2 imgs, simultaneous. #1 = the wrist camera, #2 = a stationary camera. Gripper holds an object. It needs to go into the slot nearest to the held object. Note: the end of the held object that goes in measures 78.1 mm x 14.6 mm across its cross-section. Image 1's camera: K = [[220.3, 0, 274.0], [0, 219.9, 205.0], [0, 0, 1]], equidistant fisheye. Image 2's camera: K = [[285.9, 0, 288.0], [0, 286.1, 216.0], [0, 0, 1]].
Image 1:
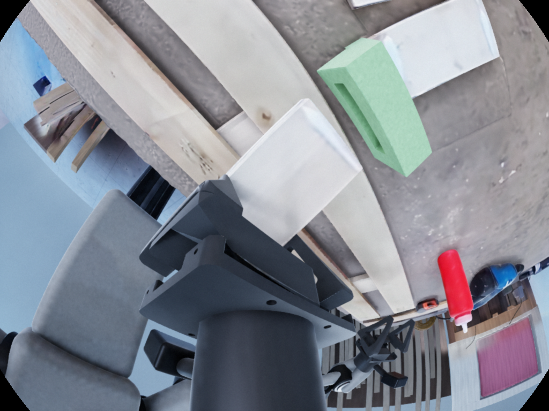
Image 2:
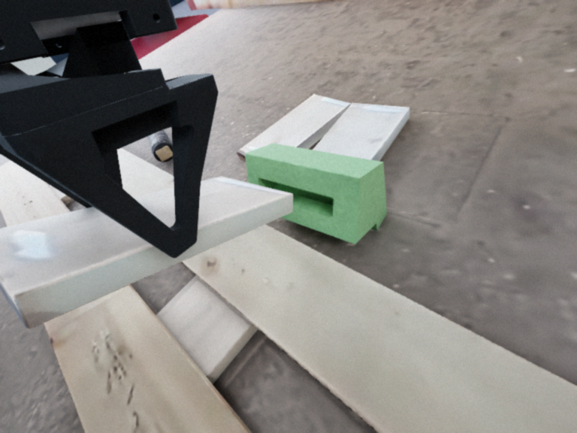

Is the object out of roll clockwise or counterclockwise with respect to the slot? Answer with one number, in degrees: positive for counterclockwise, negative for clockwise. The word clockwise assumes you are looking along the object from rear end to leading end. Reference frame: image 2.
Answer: 2
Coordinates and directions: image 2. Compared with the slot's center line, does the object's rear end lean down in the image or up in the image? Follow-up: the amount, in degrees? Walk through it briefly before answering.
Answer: Leading end at [255, 192]
50 mm back along its center line: [203, 209]
If it were straight, that would be at [204, 217]
The difference has a component of 7.5 px up in the image
At about 1.48 px/mm, that's 7.5 / 1.48 = 5.1 mm
Its rear end leans asin(5.1 / 50) = 6° that way, so its leading end points down in the image
=> Up, 6°
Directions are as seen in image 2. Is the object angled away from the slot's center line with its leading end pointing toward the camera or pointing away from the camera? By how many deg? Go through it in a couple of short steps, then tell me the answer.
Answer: If it were straight, the object would be seen about 52° from end-on
It's seen about 47° from end-on
Its rear end leans 52 - 47 = 5° toward the camera, so its leading end points away from the camera
=> Away, 5°
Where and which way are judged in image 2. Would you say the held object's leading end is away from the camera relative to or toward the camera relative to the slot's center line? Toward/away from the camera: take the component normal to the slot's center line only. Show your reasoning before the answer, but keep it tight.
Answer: Image 2: leading end at [255, 192], slot at [292, 196]
Image 1: leading end at [336, 134], slot at [362, 119]
Let g be the gap along the axis, d the offset away from image 2's camera, and s the offset downward in image 2
s ≈ -17.6 mm
In image 2 it looks 24.4 mm out along the axis: 0.71 g + 0.7 d + 0.03 s = 24.4
In image 1 it looks -5.0 mm across the axis (down is positive): -0.99 d + 0.11 s = -5.0
Solving: g = 32.1 mm, d = 3.1 mm
=> Away
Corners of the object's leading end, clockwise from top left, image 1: [303, 98], [310, 97], [363, 168], [354, 164]
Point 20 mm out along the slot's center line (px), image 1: [346, 133]
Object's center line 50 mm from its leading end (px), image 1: [293, 176]
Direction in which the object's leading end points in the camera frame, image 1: [0.70, -0.71, -0.11]
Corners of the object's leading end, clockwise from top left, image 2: [222, 175], [293, 193], [293, 212], [224, 191]
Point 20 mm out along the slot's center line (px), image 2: [277, 205]
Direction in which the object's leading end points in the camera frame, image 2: [0.62, -0.29, 0.73]
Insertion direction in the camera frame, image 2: [0.63, -0.40, 0.67]
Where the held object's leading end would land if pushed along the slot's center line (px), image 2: [280, 179]
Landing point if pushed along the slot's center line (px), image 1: [363, 111]
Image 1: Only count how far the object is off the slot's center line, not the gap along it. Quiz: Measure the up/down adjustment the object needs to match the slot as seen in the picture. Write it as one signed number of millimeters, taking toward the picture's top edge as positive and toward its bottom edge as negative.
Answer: -5.2 mm
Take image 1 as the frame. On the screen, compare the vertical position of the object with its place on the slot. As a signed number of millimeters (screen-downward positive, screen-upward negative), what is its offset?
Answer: -5.2 mm
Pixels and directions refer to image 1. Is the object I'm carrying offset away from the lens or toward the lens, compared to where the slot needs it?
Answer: It's offset toward the lens.
